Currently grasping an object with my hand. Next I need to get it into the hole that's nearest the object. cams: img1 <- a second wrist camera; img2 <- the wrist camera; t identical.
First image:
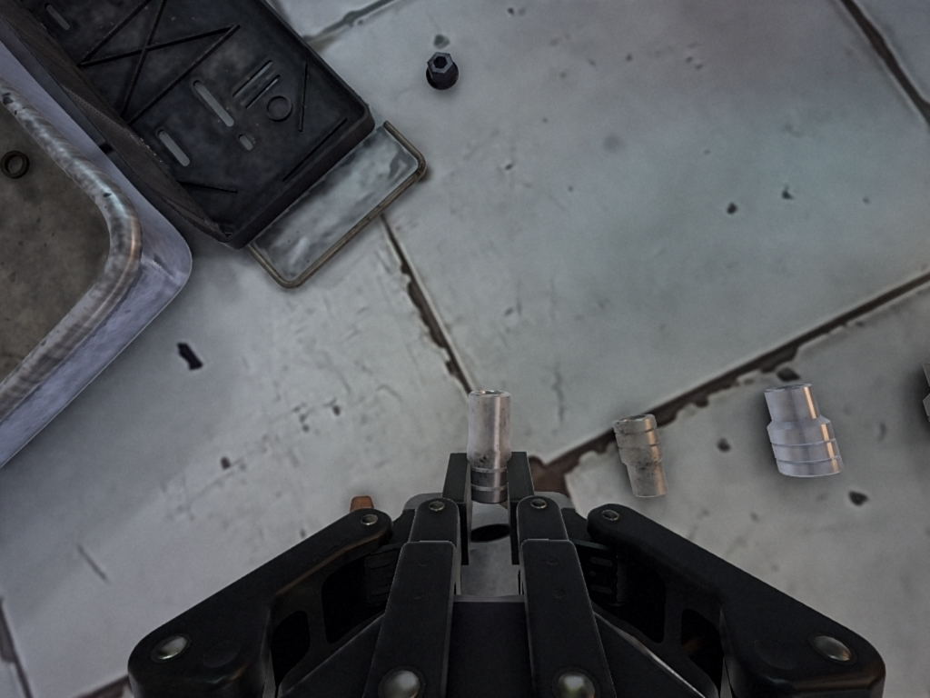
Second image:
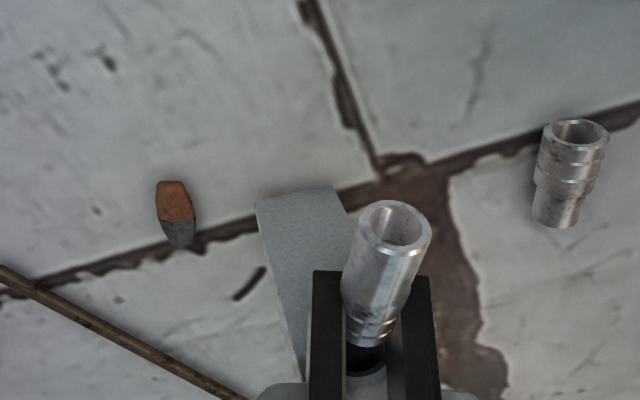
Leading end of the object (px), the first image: [488, 496]
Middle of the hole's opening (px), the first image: [489, 532]
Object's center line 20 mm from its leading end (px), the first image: [489, 443]
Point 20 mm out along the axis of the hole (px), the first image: [480, 478]
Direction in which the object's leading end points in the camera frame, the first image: [-0.01, 1.00, 0.02]
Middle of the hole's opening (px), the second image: [356, 344]
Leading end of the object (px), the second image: [362, 319]
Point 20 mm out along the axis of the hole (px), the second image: [354, 299]
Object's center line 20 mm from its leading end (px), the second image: [377, 276]
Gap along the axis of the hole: 13.4 mm
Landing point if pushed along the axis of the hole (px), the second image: [363, 348]
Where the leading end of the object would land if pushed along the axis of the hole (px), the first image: [494, 533]
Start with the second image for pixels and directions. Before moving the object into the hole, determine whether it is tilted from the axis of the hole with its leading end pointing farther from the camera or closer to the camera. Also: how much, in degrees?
7° farther
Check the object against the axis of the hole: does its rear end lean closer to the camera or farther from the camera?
Closer
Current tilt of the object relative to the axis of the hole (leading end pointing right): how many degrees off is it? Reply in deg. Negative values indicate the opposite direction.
-11
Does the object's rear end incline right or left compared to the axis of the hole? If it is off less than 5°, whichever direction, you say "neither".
Right
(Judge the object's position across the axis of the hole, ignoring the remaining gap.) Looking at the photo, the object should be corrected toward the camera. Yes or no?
No
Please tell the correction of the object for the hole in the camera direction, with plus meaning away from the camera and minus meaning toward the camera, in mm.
+1.4 mm
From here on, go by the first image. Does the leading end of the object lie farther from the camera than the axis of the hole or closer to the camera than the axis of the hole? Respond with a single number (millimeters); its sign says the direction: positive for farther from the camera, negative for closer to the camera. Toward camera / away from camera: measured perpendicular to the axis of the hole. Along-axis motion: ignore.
-1.6
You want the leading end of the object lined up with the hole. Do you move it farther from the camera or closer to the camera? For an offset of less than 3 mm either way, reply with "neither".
neither
